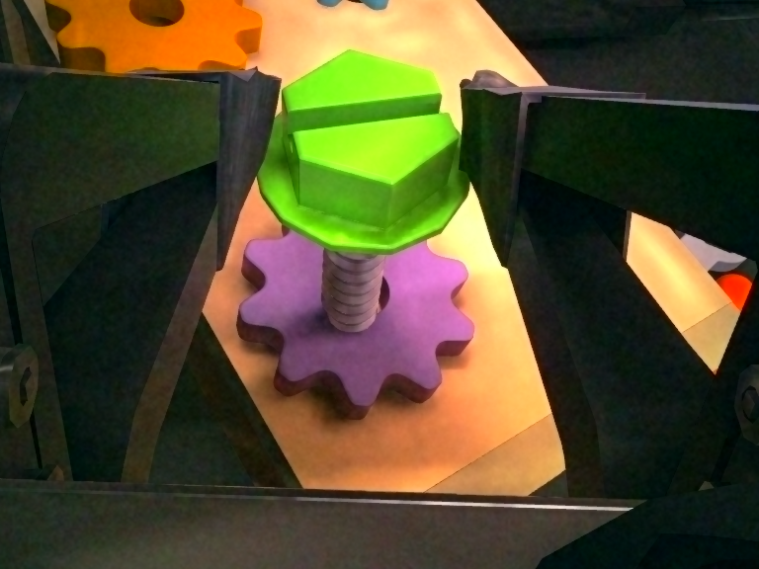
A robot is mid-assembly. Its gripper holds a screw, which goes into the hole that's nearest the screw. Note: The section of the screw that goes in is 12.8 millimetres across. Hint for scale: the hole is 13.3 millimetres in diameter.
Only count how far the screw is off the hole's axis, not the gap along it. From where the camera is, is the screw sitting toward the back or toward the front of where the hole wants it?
front
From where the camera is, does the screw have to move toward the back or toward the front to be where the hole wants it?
back
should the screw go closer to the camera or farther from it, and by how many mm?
farther from the camera, 7.2 mm
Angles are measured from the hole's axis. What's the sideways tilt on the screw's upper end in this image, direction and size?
Left, 8°
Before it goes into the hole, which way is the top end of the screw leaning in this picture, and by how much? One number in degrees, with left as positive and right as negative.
8°
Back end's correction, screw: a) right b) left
a
